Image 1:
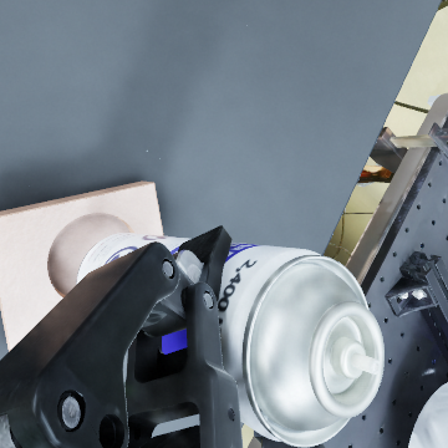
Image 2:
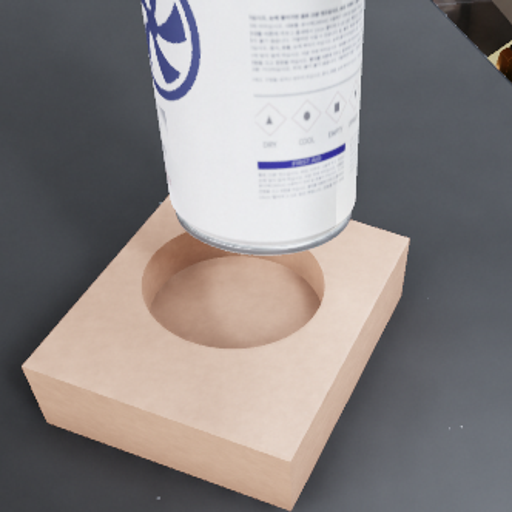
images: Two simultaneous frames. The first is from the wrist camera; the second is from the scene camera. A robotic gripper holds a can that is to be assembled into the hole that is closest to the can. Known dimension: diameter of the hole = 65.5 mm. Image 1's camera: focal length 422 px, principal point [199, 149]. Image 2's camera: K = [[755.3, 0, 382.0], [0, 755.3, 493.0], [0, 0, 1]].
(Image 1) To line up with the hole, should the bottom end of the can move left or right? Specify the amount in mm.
10 mm left

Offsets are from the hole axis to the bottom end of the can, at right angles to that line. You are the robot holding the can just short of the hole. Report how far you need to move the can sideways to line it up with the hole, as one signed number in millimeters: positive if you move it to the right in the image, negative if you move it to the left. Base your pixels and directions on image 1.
-10 mm

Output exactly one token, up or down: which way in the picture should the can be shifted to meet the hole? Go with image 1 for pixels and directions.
up

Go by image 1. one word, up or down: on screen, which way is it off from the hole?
down

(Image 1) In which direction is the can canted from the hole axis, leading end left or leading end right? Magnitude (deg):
7° left

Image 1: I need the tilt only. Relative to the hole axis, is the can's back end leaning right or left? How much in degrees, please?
7° right

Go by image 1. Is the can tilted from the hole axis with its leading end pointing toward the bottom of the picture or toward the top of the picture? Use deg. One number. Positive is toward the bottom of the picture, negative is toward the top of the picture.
5

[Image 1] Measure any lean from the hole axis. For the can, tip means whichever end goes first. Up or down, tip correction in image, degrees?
Up 5°

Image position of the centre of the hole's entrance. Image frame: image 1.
[96, 259]

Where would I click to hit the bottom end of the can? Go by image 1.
[120, 279]

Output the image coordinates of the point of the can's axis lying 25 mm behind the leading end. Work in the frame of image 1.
[136, 284]

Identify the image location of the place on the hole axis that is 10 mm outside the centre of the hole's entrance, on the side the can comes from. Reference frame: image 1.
[99, 262]

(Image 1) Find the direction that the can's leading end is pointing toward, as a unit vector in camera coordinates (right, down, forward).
[-0.53, 0.13, 0.84]

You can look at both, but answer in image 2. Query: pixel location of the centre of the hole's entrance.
[234, 281]

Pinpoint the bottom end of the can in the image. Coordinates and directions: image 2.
[264, 209]

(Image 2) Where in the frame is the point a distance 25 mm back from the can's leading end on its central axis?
[261, 133]

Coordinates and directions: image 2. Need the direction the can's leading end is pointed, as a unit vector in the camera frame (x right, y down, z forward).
[-0.07, 0.66, 0.75]

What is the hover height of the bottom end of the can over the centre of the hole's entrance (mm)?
29

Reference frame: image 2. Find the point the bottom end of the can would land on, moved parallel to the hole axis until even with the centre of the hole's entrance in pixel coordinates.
[267, 276]

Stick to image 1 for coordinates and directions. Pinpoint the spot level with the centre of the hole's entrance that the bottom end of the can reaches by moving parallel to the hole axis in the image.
[109, 269]

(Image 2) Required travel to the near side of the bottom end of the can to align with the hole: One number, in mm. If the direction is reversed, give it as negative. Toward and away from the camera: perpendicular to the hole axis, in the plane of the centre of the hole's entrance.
3

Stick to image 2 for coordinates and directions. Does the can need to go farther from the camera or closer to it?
Closer to the camera, by 3 mm.

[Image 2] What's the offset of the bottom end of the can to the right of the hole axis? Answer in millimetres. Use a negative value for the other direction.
12

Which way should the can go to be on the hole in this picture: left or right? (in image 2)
left
